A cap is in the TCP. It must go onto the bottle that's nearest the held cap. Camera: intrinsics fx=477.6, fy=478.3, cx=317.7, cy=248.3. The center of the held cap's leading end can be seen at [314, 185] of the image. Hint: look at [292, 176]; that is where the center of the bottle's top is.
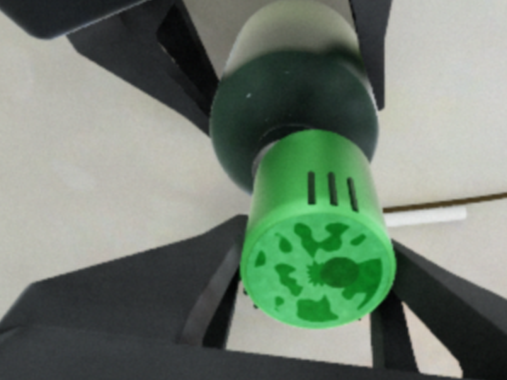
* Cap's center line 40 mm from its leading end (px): [317, 262]
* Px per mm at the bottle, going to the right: 3.2
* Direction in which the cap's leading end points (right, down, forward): [-0.03, -0.57, 0.82]
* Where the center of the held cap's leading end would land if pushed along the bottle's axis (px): [314, 181]
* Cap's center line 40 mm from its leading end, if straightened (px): [315, 272]

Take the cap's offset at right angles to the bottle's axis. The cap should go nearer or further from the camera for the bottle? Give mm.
Nearer, 2 mm.

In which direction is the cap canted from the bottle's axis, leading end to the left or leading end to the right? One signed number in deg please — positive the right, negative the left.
-1

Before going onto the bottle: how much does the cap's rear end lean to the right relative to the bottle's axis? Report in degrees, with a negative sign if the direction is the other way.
+1

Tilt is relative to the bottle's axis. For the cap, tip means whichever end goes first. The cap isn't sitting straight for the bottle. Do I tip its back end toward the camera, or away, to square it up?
Away

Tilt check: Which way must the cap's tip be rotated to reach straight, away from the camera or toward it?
The tip must be rotated 5° toward the camera.

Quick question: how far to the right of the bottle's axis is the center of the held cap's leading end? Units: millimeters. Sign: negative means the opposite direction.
+7

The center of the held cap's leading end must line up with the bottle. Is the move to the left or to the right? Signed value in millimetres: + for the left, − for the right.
+7
